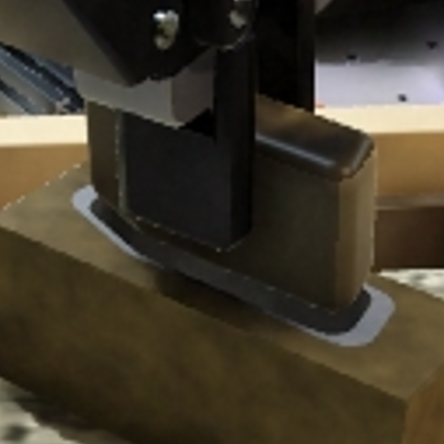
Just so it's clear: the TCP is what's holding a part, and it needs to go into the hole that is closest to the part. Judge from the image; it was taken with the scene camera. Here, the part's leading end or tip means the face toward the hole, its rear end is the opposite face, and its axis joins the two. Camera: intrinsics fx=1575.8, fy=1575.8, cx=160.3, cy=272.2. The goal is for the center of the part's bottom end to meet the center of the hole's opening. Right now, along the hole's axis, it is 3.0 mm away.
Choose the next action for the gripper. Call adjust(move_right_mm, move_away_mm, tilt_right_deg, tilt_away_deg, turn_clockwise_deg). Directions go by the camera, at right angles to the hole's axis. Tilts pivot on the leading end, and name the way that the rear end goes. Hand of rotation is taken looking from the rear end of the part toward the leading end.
adjust(-0.1, 0.4, 4, 6, 0)
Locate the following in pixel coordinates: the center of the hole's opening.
(217, 258)
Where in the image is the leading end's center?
(219, 244)
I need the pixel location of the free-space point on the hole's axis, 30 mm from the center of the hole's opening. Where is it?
(229, 96)
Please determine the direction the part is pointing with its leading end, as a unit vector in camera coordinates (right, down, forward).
[0.04, 0.79, 0.61]
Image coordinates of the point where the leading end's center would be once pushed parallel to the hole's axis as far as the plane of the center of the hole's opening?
(218, 260)
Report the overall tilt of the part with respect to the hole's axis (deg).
7.2 degrees
